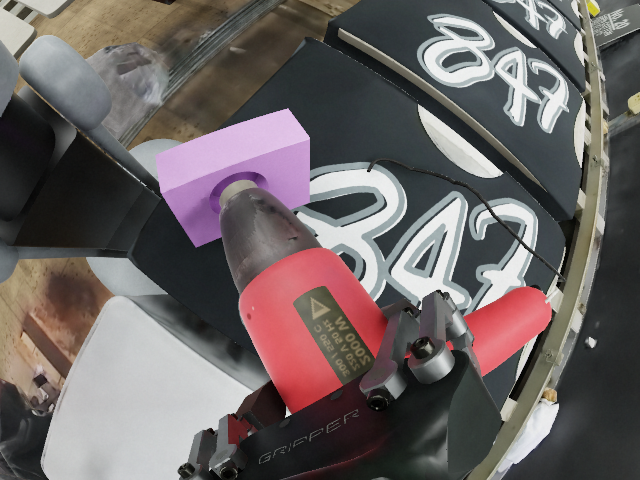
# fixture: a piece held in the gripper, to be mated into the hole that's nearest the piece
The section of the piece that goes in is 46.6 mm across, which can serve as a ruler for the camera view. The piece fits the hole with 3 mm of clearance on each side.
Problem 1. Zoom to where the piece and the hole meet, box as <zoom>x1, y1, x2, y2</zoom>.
<zoom>60, 10, 400, 350</zoom>
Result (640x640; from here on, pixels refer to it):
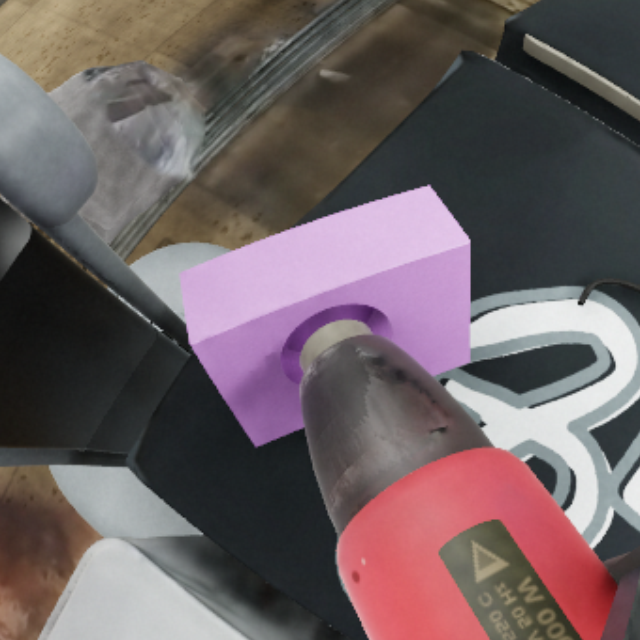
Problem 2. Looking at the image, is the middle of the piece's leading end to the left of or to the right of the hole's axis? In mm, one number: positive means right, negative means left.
-0.7
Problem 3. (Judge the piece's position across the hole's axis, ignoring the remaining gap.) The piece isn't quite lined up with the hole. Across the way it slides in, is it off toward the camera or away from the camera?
toward
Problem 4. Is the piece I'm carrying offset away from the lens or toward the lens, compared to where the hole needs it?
It's offset toward the lens.
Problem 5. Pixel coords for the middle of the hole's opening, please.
(337, 348)
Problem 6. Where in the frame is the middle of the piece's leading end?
(335, 349)
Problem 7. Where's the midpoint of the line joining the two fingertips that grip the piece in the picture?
(509, 627)
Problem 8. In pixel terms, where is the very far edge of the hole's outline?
(350, 381)
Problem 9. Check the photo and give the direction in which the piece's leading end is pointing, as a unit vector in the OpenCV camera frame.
[-0.52, -0.74, 0.43]
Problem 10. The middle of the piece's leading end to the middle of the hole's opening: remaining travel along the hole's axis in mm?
14.5 mm
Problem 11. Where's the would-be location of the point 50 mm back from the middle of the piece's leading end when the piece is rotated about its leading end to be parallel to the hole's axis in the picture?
(377, 448)
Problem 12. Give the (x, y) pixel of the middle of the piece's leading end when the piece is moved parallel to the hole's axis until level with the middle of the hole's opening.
(326, 324)
